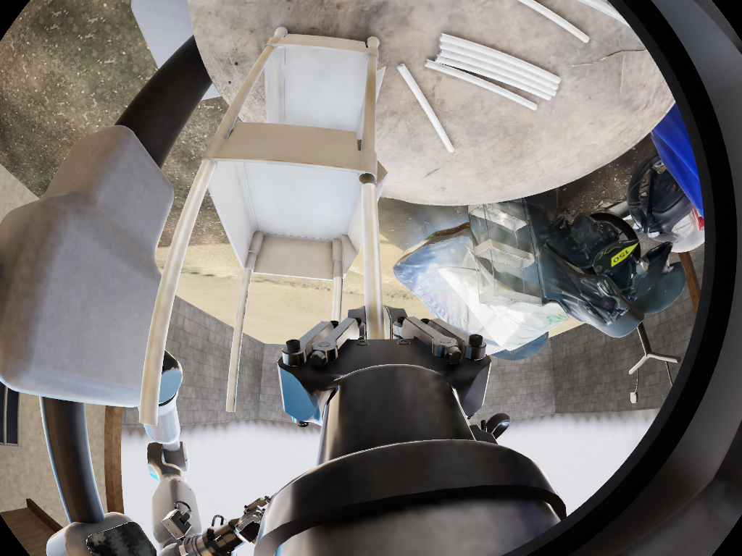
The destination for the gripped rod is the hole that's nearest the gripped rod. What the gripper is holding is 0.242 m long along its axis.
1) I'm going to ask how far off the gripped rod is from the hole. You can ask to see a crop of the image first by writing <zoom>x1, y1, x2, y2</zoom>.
<zoom>320, 140, 420, 240</zoom>
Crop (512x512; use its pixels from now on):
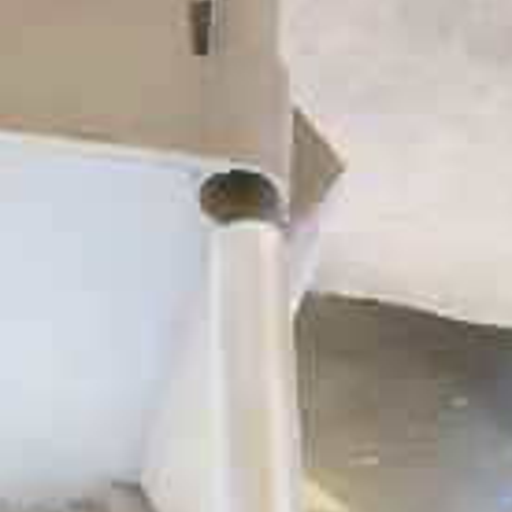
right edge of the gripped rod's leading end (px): x=287, y=243
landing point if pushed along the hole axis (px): x=249, y=231
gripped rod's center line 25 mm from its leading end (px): x=253, y=350
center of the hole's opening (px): x=239, y=197

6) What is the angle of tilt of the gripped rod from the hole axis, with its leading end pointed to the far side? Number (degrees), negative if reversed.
1

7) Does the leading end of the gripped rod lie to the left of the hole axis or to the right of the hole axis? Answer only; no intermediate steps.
right

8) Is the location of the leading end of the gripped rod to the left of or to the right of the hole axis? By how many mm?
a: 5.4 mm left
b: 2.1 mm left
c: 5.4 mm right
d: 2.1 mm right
d
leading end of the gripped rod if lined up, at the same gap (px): x=238, y=210
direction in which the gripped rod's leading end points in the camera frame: [-0.04, -0.92, 0.40]
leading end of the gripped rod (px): x=248, y=244

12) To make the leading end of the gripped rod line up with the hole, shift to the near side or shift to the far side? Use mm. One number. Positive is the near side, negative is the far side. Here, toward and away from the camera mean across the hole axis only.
9.7

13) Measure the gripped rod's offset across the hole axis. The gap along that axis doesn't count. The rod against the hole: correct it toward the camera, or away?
toward the camera

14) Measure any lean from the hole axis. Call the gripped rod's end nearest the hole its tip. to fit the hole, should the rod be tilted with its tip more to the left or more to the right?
right

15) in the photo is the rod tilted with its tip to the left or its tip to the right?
left
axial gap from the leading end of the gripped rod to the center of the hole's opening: 3.1 mm
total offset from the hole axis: 9.9 mm
